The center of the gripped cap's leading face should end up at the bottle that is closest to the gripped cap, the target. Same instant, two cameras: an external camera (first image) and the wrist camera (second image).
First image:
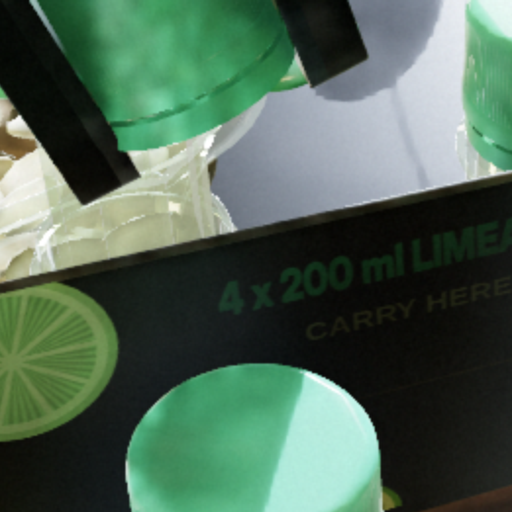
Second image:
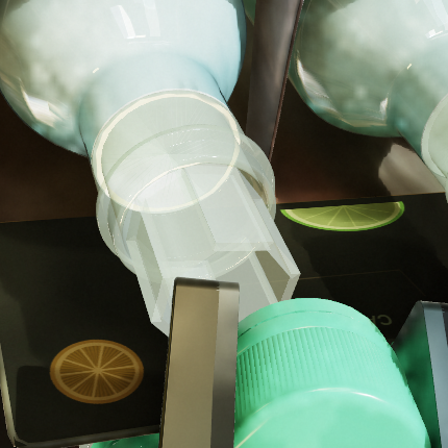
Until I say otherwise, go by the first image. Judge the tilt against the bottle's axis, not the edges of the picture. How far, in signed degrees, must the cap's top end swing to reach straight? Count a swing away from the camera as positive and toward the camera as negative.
-13°
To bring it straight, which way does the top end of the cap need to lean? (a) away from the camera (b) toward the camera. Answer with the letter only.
b
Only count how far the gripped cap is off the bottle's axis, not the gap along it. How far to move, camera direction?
5.1 mm away from the camera.
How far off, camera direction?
5.1 mm too close to the camera.
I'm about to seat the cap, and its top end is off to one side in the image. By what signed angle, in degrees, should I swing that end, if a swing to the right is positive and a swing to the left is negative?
19°
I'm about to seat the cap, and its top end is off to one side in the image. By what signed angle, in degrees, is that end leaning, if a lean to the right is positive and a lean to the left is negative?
-19°
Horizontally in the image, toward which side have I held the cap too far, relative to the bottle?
The right.
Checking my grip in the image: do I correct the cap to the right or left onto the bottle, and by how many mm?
Left, 9.3 mm
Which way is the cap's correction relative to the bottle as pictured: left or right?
Left
